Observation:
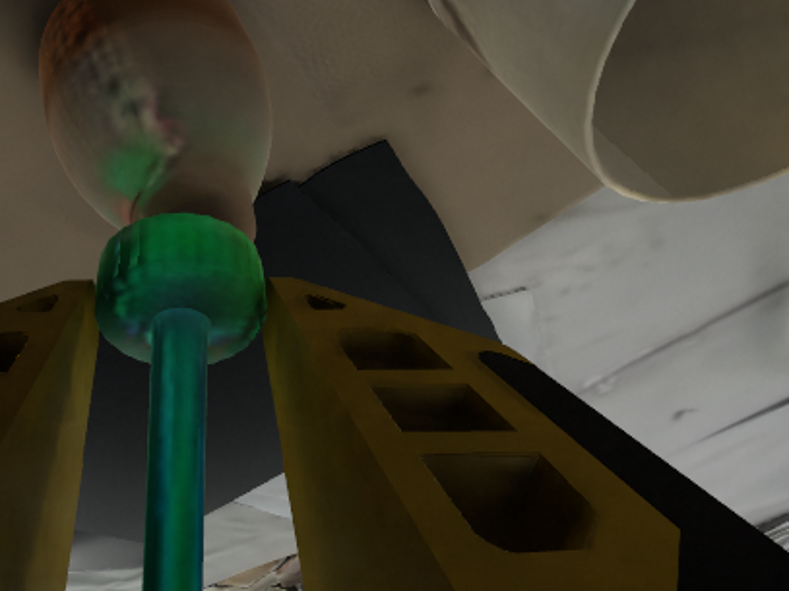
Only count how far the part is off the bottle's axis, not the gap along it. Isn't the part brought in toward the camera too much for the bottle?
Yes

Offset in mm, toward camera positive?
1 mm

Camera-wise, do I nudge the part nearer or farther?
farther

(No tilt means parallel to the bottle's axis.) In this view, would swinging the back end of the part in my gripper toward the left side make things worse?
Yes

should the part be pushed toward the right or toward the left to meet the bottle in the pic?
toward the right
